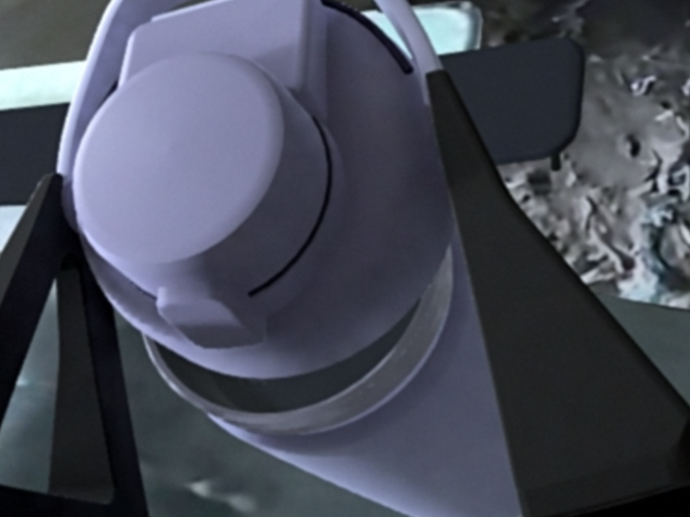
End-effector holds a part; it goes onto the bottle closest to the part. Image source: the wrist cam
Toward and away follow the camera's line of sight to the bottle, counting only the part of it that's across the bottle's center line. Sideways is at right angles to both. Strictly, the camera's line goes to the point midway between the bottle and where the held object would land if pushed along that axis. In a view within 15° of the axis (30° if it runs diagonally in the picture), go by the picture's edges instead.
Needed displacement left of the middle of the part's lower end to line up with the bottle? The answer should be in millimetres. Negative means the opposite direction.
9
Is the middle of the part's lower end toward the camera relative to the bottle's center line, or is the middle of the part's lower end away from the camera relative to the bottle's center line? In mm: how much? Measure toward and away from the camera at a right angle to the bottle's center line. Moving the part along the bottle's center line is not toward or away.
Away, 6 mm
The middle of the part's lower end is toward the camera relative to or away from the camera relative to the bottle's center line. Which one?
Away
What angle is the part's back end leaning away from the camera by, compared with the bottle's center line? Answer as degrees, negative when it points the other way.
-5
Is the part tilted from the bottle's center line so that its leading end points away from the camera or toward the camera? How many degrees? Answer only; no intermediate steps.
Away, 5°
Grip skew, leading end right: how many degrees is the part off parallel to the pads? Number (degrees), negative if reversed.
1
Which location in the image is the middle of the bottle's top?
(277, 263)
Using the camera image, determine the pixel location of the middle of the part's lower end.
(282, 202)
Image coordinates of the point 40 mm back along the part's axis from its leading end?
(187, 100)
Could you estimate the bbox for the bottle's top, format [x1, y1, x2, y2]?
[138, 125, 440, 423]
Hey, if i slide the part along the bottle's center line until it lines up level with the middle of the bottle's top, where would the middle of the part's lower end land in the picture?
(294, 216)
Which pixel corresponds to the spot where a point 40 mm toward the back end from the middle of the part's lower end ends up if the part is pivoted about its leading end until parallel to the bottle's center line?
(180, 83)
